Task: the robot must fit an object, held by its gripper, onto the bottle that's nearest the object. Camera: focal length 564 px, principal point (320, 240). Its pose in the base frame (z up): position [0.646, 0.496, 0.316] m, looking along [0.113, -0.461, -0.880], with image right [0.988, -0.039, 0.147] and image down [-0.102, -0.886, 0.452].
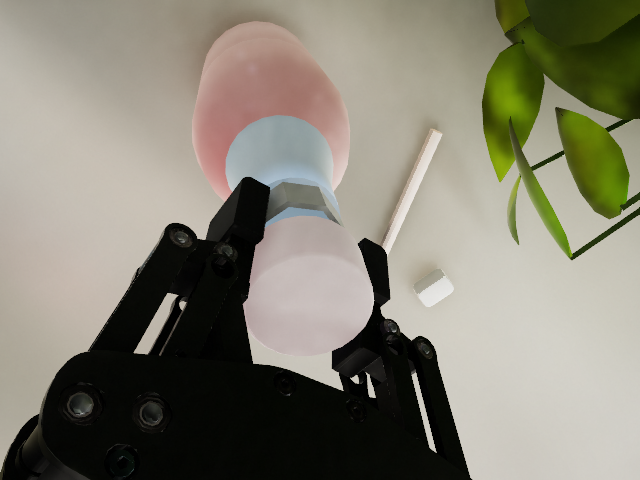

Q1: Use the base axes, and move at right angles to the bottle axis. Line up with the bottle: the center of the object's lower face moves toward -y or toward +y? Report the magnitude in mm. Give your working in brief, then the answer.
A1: Move to the right ≈ 0.3 mm, along [0.99, 0.15, 0.00]
Move away from the viewer ≈ -5.2 mm, along [0.15, -0.99, 0.00]
y: 0.3 × 0.15 + -5.2 × -0.99 = 5.2 mm
Answer: 5.2 mm +y
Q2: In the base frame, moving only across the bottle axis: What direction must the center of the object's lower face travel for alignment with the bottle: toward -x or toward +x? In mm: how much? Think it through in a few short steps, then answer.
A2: Move to the right ≈ 0.3 mm, along [0.99, 0.15, 0.00]
Move away from the viewer ≈ -5.2 mm, along [0.15, -0.99, 0.00]
x: 0.3 × 0.99 + -5.2 × 0.15 = -0.5 mm
Answer: 0.5 mm -x
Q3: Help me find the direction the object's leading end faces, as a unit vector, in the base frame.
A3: [0.03, 0.08, -1.00]
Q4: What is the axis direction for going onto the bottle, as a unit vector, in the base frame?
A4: [0.00, 0.00, -1.00]
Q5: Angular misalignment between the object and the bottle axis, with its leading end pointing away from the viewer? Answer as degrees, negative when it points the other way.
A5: -4
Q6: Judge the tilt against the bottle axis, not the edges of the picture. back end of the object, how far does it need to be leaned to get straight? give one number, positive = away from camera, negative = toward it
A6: -4°
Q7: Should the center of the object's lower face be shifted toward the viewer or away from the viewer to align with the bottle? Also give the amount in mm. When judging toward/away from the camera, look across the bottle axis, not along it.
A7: 5.2 mm toward
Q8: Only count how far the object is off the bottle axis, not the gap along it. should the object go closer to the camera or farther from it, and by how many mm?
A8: closer to the camera, 5.2 mm
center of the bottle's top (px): (298, 246)
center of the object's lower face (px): (302, 268)
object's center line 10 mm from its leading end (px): (306, 293)
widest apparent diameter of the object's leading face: 122 px
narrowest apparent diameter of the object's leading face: 100 px
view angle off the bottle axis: 28°
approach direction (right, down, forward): [-0.15, -0.45, 0.88]
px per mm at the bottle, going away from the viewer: 3.6
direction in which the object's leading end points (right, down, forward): [-0.12, -0.52, 0.85]
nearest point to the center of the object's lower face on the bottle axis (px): (299, 250)
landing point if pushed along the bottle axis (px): (301, 264)
